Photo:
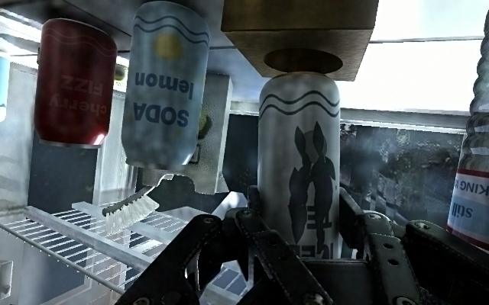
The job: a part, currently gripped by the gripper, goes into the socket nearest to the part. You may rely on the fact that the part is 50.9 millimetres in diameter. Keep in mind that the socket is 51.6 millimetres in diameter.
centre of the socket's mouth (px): (301, 63)
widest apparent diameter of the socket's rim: 80 px
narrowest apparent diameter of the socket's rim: 26 px
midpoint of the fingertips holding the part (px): (293, 198)
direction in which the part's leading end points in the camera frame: [0.02, -1.00, 0.03]
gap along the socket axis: 0.0132 m
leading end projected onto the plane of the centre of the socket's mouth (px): (301, 61)

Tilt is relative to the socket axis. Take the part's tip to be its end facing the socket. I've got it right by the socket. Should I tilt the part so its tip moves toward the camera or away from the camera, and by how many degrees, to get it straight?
Tip toward the camera, 3.5°

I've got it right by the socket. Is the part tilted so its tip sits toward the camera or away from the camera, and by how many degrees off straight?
Tip away from the camera, 3.5°

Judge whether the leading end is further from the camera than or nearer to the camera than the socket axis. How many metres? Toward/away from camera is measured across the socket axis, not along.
0.0043 m nearer

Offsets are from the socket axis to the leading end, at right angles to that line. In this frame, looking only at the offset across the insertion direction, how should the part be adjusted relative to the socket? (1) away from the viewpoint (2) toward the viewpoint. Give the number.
1

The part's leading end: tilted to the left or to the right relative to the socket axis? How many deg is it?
7.2 deg left

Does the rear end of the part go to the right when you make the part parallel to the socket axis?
no
